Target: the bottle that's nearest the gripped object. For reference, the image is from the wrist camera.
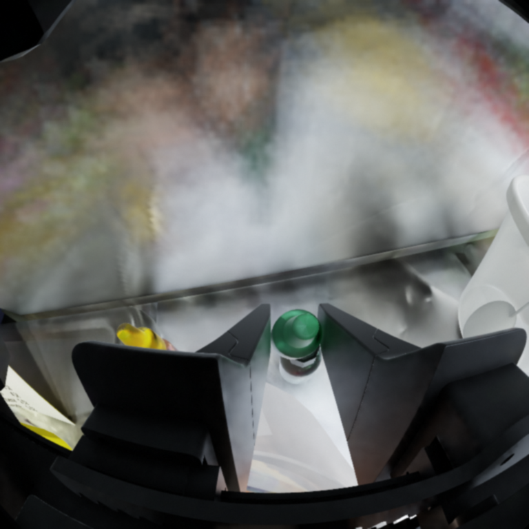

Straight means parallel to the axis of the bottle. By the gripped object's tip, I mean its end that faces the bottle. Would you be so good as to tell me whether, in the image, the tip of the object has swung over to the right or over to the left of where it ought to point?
It has swung 6° over to the left.

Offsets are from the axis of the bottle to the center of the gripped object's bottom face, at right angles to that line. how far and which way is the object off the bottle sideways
4.7 mm left

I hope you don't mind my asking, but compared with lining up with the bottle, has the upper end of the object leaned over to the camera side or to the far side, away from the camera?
Camera side

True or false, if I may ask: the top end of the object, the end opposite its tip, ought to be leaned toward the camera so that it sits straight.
False
